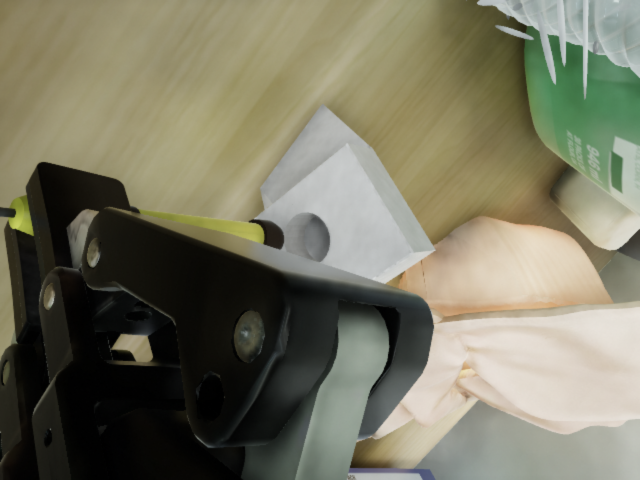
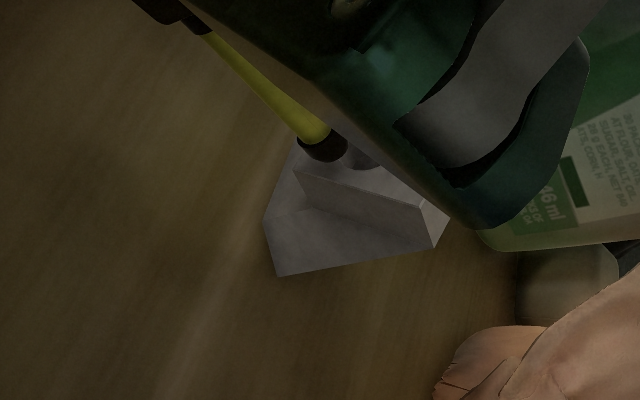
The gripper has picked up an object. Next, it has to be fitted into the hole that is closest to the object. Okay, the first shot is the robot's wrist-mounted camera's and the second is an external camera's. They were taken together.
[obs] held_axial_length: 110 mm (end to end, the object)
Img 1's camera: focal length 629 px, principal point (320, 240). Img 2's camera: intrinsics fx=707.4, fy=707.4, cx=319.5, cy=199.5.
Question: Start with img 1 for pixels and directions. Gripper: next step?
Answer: Swing the object's tail end 8° toward the bottom of the picture and 8° nearer to the camera, pivoting on its leading end. Move the object 9.7 mm nearer to the camera. Then push it straight in.

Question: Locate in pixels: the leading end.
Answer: (273, 239)

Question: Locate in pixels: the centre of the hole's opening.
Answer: (306, 239)

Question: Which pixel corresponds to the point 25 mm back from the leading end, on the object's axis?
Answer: (218, 230)

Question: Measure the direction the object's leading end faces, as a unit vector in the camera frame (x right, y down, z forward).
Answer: [0.60, 0.10, 0.79]

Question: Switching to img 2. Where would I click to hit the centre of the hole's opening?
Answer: (367, 145)

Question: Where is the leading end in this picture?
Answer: (332, 149)

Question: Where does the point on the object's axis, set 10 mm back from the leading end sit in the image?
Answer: (315, 126)

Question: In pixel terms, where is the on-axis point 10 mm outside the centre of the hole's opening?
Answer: (358, 122)

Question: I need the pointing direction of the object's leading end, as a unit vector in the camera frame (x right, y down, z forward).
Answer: [0.47, 0.57, 0.68]

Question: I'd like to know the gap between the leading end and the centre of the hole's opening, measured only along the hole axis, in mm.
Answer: 5.8 mm

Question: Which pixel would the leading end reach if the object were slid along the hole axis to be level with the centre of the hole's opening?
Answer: (338, 162)

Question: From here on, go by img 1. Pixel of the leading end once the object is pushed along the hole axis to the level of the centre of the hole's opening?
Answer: (282, 238)

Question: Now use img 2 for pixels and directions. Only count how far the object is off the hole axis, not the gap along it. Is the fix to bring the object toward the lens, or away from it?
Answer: Away from the lens, 1.5 mm.

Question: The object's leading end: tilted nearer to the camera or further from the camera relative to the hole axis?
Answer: Nearer

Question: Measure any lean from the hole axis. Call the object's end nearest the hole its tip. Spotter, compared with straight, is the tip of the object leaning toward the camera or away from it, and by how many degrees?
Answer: Toward the camera, 6°
